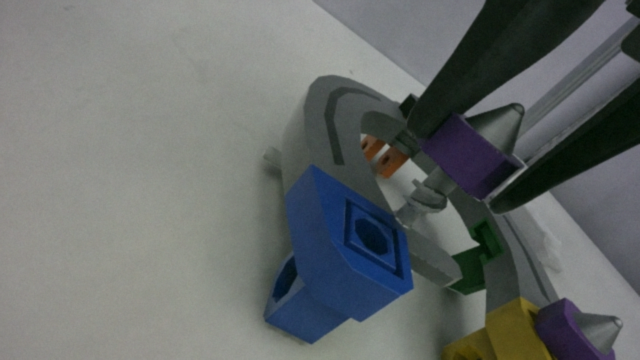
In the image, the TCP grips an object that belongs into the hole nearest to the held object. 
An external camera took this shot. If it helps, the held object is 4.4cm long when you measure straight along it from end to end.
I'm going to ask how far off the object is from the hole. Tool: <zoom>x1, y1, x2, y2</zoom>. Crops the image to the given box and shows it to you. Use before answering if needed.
<zoom>330, 160, 480, 310</zoom>
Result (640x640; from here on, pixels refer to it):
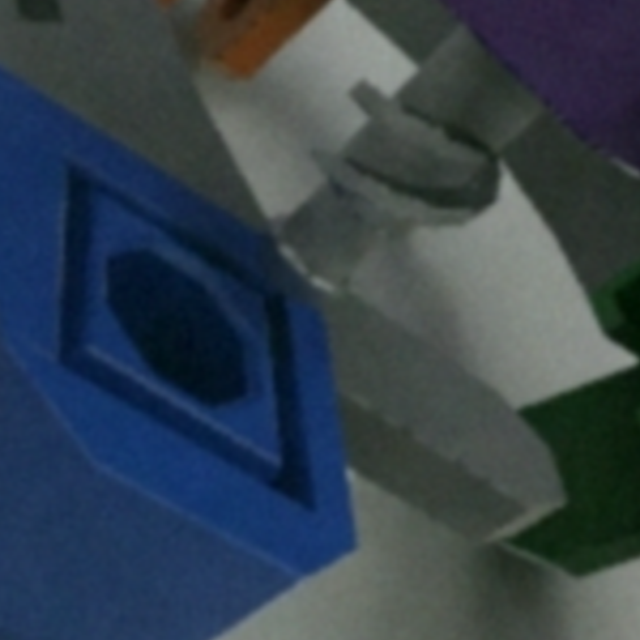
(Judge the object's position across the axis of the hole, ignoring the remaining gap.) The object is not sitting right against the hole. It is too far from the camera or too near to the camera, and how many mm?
Too far from the camera, by 7.9 mm.
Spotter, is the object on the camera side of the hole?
No
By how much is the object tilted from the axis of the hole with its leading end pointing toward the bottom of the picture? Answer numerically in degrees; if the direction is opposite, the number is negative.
4
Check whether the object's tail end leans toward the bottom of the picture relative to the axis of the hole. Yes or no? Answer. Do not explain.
no
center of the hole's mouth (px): [183, 318]
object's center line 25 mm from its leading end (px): [553, 18]
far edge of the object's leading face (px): [297, 266]
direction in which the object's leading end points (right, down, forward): [-0.55, 0.70, 0.46]
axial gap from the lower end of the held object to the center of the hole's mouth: 3.4 mm
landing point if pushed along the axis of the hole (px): [249, 306]
